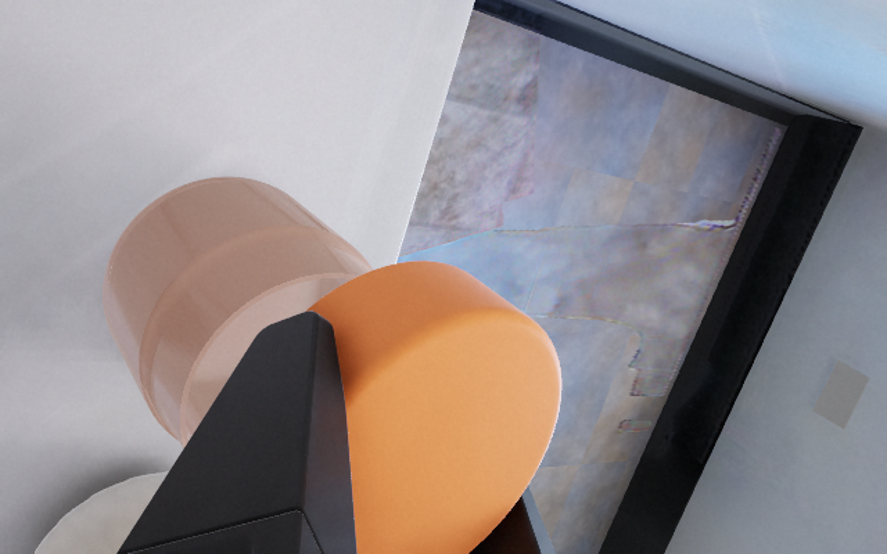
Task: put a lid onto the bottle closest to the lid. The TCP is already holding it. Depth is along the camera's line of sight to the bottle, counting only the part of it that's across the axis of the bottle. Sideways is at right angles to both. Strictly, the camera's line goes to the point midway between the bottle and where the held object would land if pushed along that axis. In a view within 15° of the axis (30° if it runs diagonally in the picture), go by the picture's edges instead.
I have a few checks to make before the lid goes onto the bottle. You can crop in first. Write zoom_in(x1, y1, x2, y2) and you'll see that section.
zoom_in(40, 0, 570, 530)
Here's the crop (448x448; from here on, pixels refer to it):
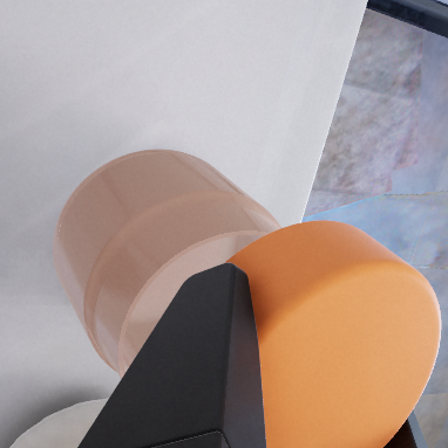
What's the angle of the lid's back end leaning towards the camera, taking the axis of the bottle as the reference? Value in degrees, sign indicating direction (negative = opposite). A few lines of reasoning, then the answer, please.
If it were straight, the lid would be seen about 43° from end-on
It's seen about 50° from end-on
Its back end leans 50 - 43 = 7° away from the camera, so its leading end points towards the camera
So: -7
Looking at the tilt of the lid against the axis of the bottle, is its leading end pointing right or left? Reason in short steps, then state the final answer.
Leading end at [285, 343]
10 mm back along its center line: [313, 370]
If it were straight, that would be at [309, 369]
The difference has a component of 2.2 px right
At about 5.19 px/mm, that's 2.2 / 5.19 = 0.4 mm
Its back end leans asin(0.4 / 10) = 2° that way, so its leading end points left
So: Left
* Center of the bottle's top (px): [229, 332]
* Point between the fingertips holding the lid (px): [300, 332]
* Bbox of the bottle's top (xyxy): [118, 229, 324, 424]
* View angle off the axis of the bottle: 40 deg
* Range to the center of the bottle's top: 15.7 cm
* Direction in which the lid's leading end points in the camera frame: [-0.60, -0.43, 0.67]
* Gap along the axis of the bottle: 15.1 mm
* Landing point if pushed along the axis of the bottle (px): [253, 309]
